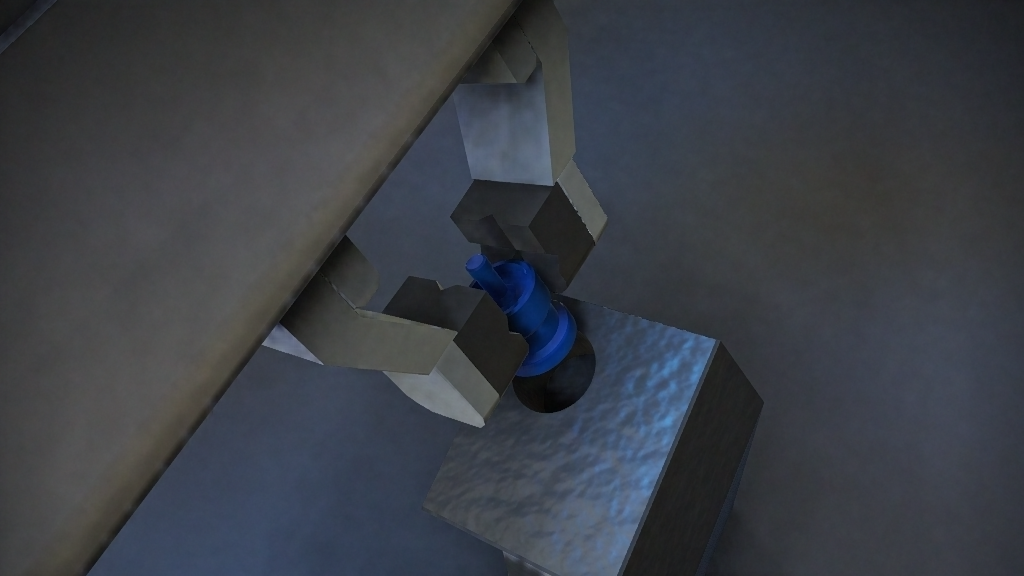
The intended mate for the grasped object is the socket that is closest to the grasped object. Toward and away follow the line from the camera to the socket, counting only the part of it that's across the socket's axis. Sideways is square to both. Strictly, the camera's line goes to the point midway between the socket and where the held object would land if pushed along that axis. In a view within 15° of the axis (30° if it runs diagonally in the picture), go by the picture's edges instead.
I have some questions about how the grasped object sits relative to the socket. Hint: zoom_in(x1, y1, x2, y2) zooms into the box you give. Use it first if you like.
zoom_in(320, 180, 600, 460)
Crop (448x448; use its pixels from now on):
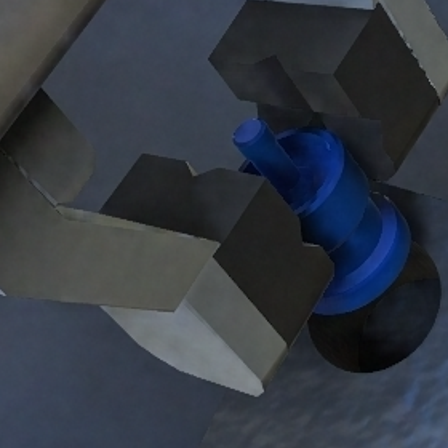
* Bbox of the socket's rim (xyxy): [307, 234, 440, 373]
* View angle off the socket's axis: 32.7°
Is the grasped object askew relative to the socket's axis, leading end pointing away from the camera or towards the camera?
Towards
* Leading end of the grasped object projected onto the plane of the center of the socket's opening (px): [364, 271]
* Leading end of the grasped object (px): [351, 260]
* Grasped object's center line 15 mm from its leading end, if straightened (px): [288, 204]
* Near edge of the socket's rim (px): [421, 345]
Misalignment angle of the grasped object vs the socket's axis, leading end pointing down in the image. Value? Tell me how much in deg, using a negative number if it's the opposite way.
+7.6
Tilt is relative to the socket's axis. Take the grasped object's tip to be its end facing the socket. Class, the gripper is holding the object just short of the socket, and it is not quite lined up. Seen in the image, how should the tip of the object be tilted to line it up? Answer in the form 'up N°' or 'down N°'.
up 7.6°
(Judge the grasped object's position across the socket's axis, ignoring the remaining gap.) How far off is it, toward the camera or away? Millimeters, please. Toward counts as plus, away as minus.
-3.5 mm
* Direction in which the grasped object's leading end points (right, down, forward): [0.47, 0.61, 0.63]
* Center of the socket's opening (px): [372, 302]
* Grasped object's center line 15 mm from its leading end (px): [285, 176]
